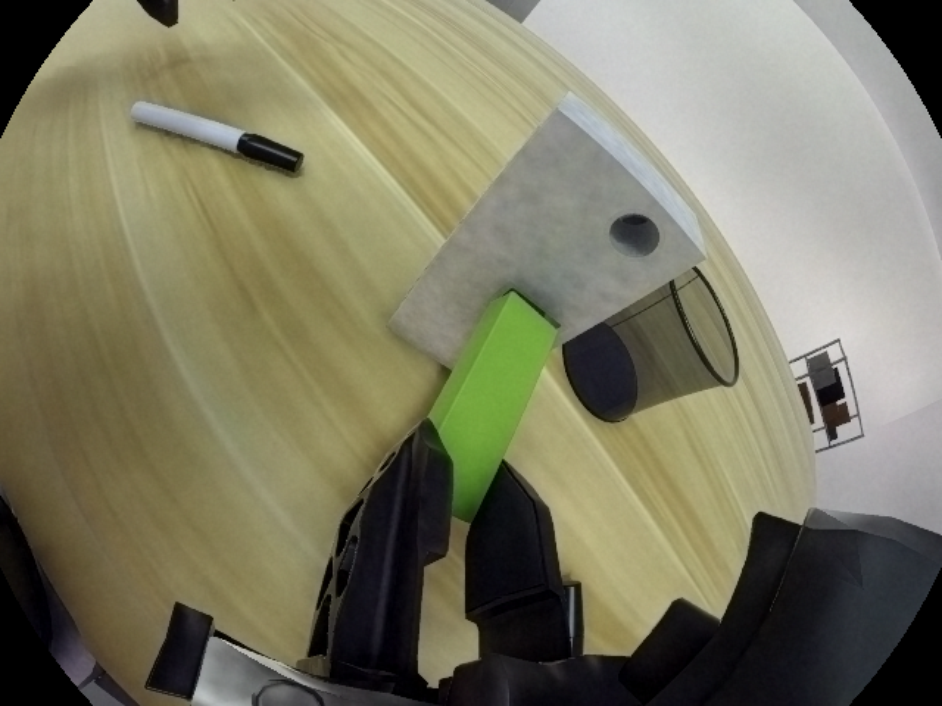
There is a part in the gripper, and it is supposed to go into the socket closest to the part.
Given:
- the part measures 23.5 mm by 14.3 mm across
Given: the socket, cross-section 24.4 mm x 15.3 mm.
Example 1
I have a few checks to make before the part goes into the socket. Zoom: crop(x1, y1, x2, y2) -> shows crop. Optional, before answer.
crop(390, 210, 660, 480)
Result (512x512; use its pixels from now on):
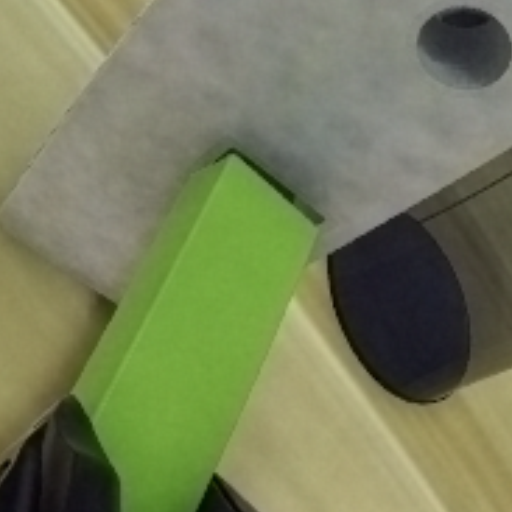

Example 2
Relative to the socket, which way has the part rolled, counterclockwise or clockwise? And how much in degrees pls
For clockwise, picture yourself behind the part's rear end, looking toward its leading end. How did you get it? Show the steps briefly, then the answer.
Across its leading end, its midline runs from x=211, y=162 to x=296, y=236
Matched to the socket, that would run from x=207, y=164 to x=300, y=235
So it's rolled about 6° clockwise
So: 6 deg clockwise

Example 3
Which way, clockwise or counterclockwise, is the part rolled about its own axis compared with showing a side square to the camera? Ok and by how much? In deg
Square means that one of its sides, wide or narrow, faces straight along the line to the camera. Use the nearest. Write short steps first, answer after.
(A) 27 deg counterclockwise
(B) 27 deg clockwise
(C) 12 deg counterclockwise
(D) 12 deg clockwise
Across its leading end, its midline runs from x=211, y=162 to x=296, y=236
Square to the camera, that would run from x=200, y=174 to x=310, y=227
So it's rolled about 27° clockwise
So: B

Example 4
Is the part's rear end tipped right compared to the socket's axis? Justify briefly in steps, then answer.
Leading end at x=255, y=200
50 mm back along its center line: x=140, y=435
If it were straight, that would be at x=170, y=431
The difference has a component of 28.2 px left
At about 6.34 px/mm, that's 28.2 / 6.34 = 4.4 mm
Its rear end leans asin(4.4 / 50) = 5° that way, so its leading end points right
So: no

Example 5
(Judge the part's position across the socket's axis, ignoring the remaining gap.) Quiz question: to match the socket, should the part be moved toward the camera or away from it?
Away from it

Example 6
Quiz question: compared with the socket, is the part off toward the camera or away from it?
Toward it

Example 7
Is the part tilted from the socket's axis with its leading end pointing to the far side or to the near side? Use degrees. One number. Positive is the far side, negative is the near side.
-10

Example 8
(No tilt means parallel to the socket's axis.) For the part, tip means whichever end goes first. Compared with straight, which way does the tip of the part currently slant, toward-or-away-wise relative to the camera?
Toward the camera
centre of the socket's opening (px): x=257, y=200
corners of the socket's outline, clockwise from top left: x=189, y=183, x=232, y=146, x=326, y=219, x=279, y=248
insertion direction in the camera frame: [0.34, -0.76, 0.56]
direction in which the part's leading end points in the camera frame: [0.43, -0.81, 0.40]
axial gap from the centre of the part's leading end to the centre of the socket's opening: 4.5 mm
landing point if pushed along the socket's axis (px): x=261, y=184
